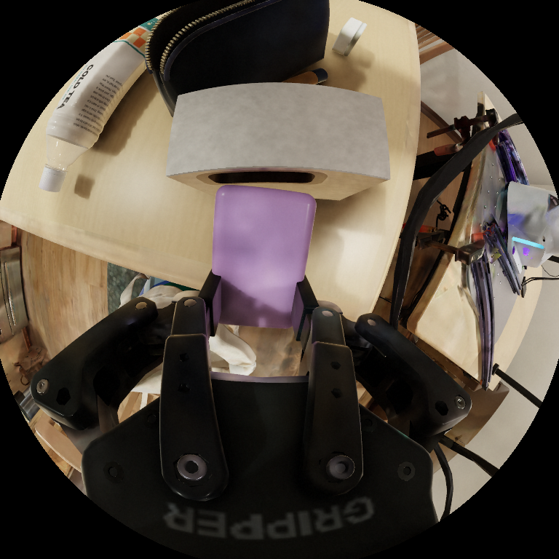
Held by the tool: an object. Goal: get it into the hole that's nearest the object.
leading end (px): [267, 188]
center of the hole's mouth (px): [261, 177]
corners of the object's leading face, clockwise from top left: [219, 183], [315, 194], [308, 194], [225, 185]
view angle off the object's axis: 87°
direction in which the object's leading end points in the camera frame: [0.13, -0.92, -0.38]
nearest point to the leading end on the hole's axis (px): [261, 188]
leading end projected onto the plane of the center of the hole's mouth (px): [267, 177]
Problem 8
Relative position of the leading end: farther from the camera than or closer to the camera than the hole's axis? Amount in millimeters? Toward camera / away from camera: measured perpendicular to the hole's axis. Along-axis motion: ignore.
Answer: 0 mm
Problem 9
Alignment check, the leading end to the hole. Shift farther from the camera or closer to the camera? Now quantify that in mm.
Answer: 0 mm
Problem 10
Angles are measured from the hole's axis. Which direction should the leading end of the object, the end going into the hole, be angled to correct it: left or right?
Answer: left
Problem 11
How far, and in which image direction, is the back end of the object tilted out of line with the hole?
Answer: 6° to the left
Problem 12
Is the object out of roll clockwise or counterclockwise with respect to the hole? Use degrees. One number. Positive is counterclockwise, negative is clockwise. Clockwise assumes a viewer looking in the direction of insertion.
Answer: -6
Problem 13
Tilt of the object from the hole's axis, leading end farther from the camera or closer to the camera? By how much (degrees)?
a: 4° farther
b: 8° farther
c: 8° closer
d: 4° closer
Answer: c
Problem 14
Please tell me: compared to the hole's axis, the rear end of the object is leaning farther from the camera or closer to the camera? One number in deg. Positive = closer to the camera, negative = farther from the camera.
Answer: -8
